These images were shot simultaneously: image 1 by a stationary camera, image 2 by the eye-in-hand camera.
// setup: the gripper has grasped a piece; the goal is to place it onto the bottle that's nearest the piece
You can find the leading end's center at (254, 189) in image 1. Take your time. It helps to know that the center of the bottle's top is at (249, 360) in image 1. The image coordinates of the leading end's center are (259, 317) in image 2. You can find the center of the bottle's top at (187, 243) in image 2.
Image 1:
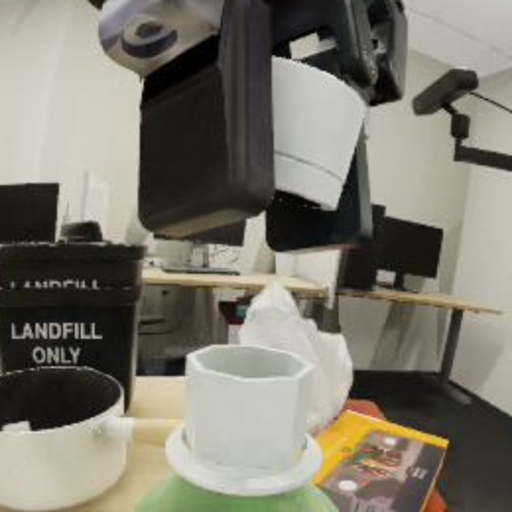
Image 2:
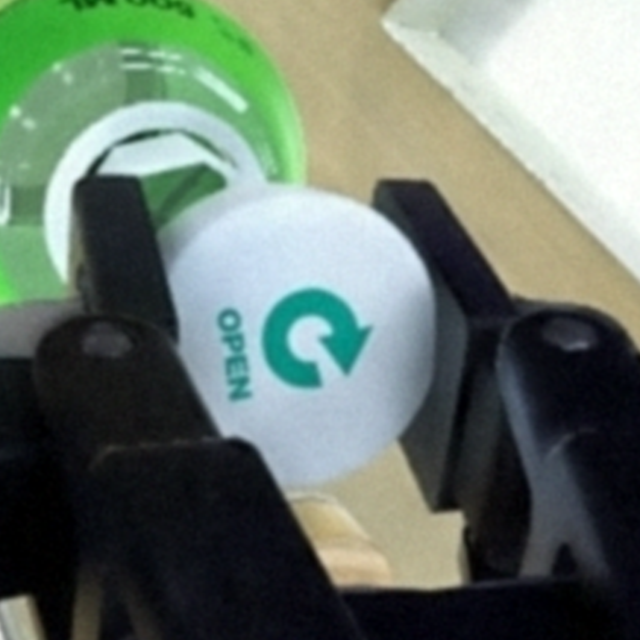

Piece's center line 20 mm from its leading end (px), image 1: (286, 89)
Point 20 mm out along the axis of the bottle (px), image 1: (260, 254)
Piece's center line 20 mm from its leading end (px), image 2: (298, 339)
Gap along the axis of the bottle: 32 mm
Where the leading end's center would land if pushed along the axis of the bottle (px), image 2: (198, 257)
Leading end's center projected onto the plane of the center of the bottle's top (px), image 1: (237, 359)

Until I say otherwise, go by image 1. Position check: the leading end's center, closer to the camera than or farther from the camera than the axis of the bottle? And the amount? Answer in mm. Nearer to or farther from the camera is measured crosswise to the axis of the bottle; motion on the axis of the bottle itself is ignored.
0 mm

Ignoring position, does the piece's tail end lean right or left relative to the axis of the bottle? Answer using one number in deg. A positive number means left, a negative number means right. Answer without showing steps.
-9

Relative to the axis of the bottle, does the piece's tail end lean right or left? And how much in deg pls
Right, 9°

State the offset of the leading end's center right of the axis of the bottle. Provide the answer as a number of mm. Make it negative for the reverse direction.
-2

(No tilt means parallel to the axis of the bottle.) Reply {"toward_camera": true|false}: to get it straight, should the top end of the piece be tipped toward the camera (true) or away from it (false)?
{"toward_camera": false}

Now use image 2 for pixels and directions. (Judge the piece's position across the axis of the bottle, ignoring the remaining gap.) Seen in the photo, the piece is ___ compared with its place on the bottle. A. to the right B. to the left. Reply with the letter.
A

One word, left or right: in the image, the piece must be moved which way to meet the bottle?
left
